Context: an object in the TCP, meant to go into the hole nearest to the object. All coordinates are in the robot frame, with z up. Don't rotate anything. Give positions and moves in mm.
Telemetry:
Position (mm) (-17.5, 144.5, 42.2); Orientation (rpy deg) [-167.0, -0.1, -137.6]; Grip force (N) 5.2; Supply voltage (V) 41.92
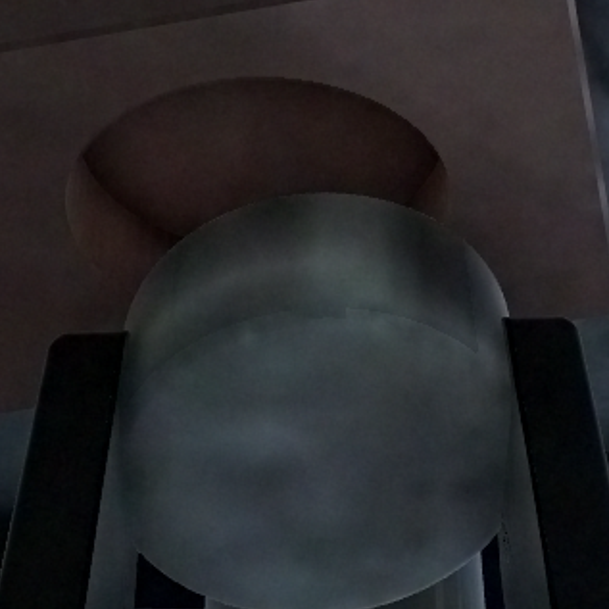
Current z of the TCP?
42.2 mm
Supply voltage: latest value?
41.92 V
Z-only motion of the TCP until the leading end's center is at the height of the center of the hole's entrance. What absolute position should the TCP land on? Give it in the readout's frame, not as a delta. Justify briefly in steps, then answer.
Now at (-17.5, 144.5, 42.2)
Move by (0.0, 0.0, -12.3)
x: -17.5 + 0.0 = -17.5
y: 144.5 + 0.0 = 144.5
z: 42.2 - 12.3 = 29.9
Answer: (-17.5, 144.5, 29.9)
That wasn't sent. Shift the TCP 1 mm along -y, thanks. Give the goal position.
(-17.5, 143.5, 42.2)
